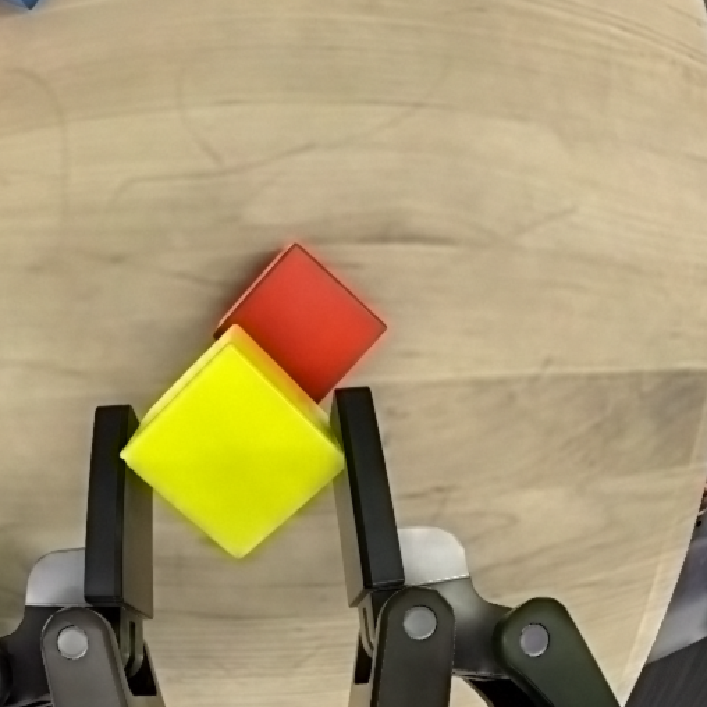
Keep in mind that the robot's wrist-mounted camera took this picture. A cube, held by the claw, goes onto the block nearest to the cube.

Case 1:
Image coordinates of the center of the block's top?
(301, 331)

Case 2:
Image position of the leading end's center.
(238, 413)

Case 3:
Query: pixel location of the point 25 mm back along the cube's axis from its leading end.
(234, 452)

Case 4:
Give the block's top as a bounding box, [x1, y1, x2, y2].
[210, 239, 390, 418]

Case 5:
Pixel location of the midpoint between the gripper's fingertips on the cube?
(235, 416)

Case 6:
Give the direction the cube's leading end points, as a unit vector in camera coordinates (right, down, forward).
[-0.05, -0.26, 0.96]

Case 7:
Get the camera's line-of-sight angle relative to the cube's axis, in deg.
16 deg

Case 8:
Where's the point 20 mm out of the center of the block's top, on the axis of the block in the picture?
(312, 343)

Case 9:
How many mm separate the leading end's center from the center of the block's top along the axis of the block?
Unclear when looking along the axis: about 0 to 11 mm. A look from the side would help.

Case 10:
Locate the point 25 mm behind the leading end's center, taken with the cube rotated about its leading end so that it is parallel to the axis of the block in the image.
(236, 452)

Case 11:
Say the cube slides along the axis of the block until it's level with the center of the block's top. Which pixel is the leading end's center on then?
(238, 407)

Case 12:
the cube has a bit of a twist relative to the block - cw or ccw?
cw

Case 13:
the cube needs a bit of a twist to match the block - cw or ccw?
ccw

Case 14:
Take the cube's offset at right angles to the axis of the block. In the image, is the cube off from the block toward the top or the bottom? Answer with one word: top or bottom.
bottom
